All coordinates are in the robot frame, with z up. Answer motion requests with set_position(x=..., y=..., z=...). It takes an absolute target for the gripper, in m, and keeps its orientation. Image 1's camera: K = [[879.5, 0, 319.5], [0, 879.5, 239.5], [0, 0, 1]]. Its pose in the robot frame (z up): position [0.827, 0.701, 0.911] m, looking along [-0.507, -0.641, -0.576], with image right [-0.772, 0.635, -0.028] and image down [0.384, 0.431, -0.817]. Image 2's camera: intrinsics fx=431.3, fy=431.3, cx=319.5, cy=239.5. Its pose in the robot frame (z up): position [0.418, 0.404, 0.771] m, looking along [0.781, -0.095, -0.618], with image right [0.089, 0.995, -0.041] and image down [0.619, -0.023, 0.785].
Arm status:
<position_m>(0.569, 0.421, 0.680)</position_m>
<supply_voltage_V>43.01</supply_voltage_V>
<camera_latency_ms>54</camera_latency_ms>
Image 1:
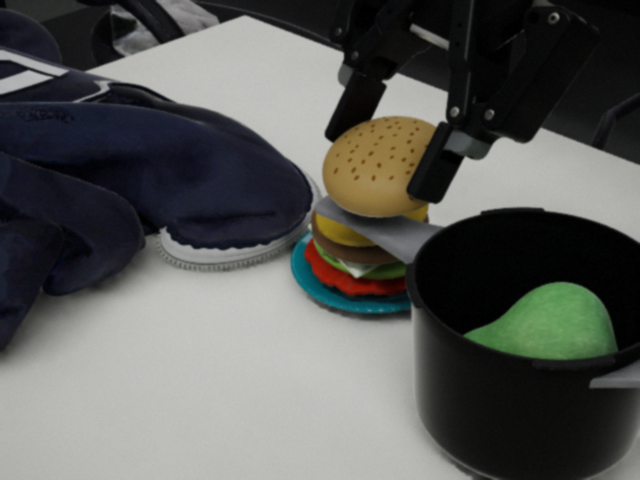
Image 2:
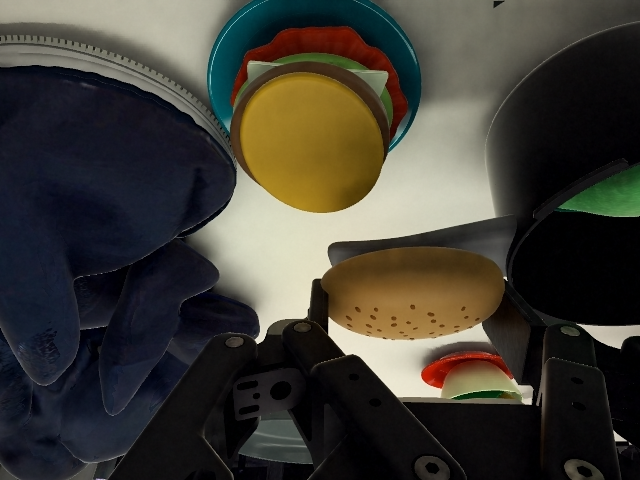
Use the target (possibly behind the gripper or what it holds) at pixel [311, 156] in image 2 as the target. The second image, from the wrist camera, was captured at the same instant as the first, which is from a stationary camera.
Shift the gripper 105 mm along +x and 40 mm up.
set_position(x=0.674, y=0.421, z=0.720)
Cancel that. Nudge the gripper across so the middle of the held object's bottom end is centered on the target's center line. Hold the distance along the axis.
set_position(x=0.546, y=0.384, z=0.680)
